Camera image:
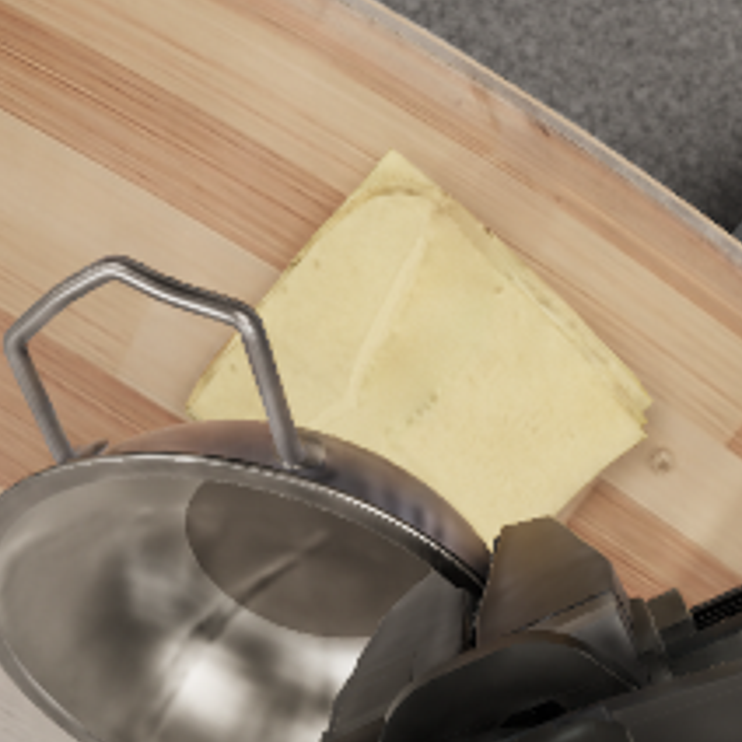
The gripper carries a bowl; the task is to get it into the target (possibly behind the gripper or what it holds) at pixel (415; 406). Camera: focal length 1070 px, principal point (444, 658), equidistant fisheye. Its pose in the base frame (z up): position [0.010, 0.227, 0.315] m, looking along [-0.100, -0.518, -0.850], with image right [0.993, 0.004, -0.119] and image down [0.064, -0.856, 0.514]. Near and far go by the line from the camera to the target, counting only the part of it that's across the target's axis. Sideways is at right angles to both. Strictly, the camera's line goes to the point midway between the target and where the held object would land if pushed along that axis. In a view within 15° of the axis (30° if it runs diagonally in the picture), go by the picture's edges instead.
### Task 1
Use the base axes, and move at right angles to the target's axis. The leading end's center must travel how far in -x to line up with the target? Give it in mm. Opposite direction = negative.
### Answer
+1.5

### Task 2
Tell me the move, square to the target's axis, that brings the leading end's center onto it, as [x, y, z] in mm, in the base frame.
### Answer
[-1.5, -19.0, 0.0]

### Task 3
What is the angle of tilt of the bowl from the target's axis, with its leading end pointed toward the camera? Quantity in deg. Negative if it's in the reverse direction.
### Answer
+21

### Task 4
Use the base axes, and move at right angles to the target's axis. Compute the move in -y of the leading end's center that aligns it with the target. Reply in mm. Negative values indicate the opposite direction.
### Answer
+19.0

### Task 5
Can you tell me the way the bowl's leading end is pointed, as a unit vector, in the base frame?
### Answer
[0.09, 0.36, -0.93]

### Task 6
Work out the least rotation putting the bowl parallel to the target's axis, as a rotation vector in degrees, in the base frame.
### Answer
[-21, 5, 0]

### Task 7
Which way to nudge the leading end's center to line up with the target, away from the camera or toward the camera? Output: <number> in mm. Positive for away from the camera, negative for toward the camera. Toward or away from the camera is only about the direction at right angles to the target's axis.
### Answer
+17.7

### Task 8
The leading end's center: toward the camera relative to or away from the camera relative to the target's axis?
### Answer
Toward

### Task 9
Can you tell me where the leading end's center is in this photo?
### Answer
(306, 550)

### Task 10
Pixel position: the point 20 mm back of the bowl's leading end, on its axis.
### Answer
(271, 638)

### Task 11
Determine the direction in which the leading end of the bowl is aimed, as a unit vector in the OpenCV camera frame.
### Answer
[0.20, -0.78, 0.59]

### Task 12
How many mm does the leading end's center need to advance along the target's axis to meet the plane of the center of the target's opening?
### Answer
Can't tell exactly from this far: about 114 to 147 mm. A closer look would help.

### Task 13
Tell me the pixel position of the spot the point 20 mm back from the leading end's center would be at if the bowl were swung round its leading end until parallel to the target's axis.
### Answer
(277, 604)

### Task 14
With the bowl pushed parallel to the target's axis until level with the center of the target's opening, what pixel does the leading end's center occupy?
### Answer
(419, 345)
